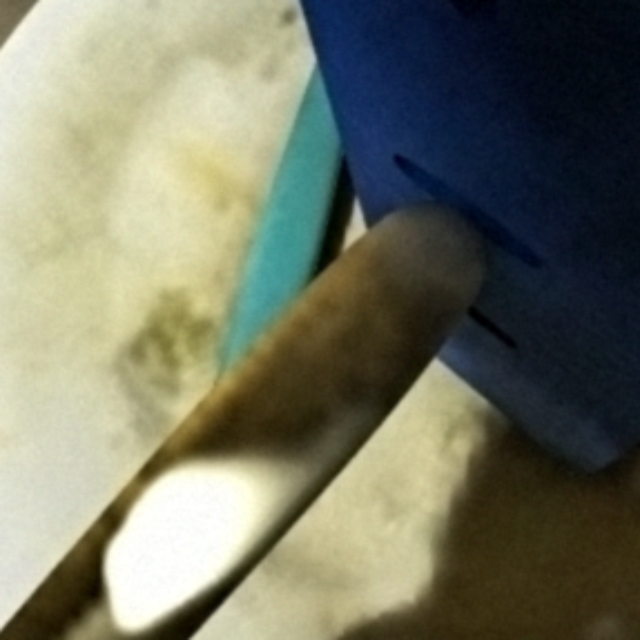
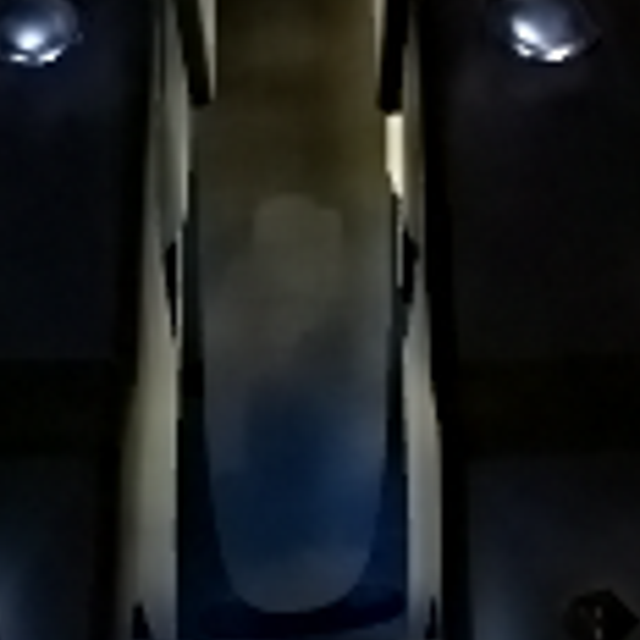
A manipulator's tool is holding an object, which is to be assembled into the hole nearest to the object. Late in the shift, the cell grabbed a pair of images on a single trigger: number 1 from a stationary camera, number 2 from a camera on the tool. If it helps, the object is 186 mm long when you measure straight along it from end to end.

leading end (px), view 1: [464, 216]
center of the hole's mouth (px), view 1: [464, 209]
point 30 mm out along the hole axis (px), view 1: [279, 410]
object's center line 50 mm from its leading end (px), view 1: [149, 563]
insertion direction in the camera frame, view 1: [0.68, -0.71, 0.19]
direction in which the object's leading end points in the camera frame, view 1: [0.67, -0.73, 0.11]
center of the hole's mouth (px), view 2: [302, 612]
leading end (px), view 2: [297, 609]
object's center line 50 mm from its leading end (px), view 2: [298, 221]
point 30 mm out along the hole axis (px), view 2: [301, 419]
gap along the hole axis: 0.6 mm
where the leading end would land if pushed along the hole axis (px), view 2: [297, 613]
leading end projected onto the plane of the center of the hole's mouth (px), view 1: [467, 212]

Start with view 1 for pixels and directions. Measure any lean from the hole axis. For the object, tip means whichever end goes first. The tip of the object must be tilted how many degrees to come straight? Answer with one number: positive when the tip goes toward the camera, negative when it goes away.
-5°

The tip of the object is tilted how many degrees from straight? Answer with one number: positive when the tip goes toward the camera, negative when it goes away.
+5°

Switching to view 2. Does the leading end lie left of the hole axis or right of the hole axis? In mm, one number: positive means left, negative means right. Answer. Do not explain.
+0.5

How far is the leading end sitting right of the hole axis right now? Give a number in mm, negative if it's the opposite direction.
-0.5
